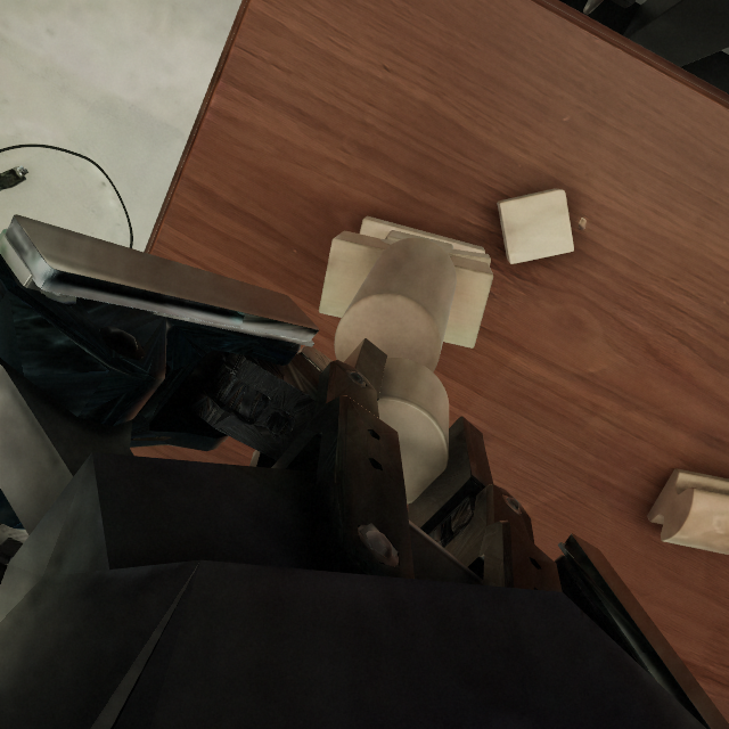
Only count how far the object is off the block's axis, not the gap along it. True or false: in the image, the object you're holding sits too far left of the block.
False
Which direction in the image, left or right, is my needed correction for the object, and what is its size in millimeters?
Left, 6.6 mm
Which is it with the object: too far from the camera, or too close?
Too far from the camera, 12.0 mm.
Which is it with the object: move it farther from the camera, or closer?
Move it closer to the camera, 12.0 mm.
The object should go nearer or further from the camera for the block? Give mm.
Nearer, 12.0 mm.
